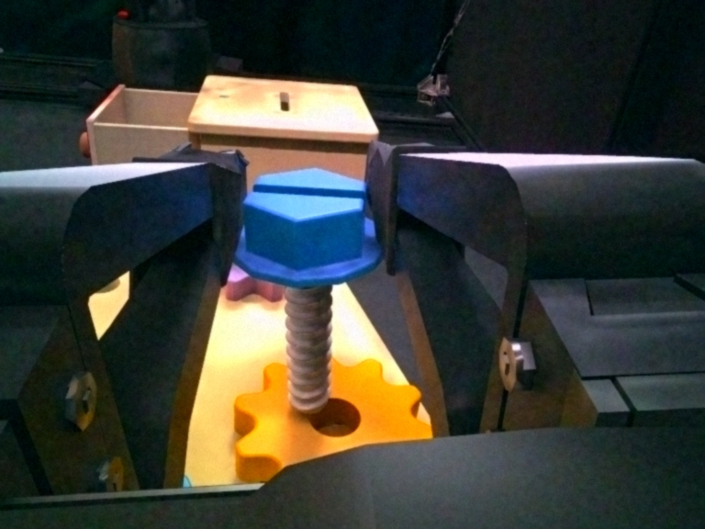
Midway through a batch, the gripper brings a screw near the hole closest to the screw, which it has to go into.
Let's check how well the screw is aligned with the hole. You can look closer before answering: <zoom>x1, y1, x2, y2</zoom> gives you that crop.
<zoom>170, 260, 400, 490</zoom>
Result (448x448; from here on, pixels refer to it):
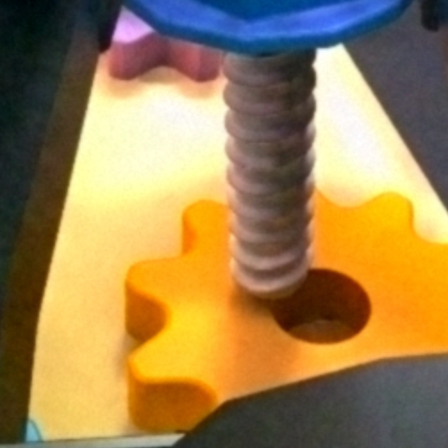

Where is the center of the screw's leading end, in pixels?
(271, 269)

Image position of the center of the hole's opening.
(320, 304)

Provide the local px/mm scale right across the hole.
7.4

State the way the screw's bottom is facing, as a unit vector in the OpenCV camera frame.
[-0.03, 0.86, 0.51]

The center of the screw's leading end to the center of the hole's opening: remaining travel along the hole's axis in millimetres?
3.2 mm

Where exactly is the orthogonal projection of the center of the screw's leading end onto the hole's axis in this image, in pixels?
(322, 287)

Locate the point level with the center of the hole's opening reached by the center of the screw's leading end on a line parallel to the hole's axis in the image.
(270, 287)

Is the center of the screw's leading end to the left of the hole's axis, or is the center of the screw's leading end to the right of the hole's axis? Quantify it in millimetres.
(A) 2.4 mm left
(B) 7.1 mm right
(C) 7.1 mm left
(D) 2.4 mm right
C

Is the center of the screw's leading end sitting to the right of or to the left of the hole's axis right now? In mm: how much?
left, 7.1 mm

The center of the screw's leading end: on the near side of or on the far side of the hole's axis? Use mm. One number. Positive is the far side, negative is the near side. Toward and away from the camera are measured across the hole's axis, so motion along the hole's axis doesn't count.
2.3

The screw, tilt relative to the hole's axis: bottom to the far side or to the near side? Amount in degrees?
far side, 0.1 degrees

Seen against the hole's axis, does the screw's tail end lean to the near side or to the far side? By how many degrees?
near side, 0.1 degrees

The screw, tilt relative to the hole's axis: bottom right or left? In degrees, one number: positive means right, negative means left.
4.1

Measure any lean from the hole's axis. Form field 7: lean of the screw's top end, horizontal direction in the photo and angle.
Left, 4.1°
